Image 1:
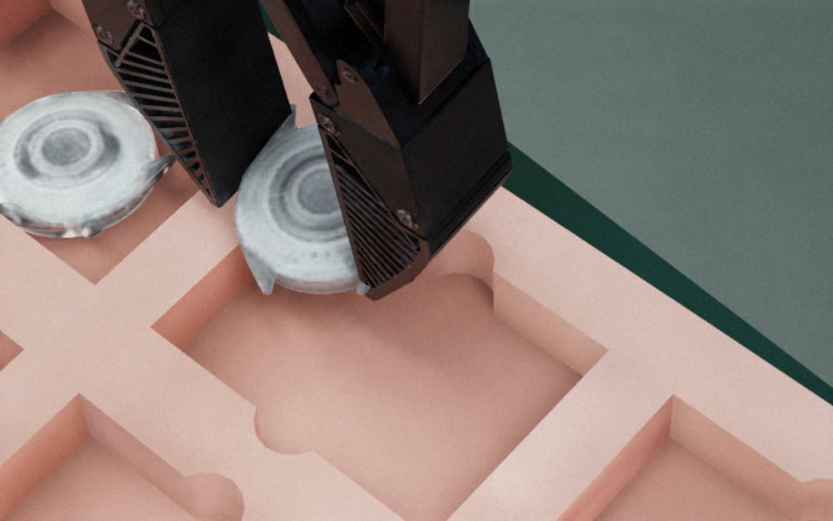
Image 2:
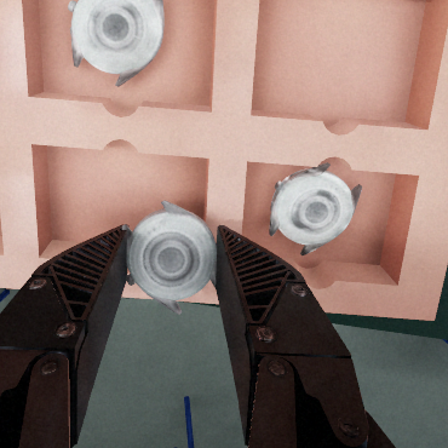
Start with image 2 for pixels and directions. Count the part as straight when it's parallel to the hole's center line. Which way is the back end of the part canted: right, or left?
It's canted left.
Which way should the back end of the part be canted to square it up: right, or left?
It should be canted right.
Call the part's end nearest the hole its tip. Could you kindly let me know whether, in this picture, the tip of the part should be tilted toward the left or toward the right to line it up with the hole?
The tip should be tilted toward the left.
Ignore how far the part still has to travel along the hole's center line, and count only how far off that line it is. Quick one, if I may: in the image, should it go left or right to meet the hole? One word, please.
left
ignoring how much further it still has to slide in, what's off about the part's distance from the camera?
it's too far
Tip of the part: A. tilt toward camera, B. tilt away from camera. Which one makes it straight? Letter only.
A
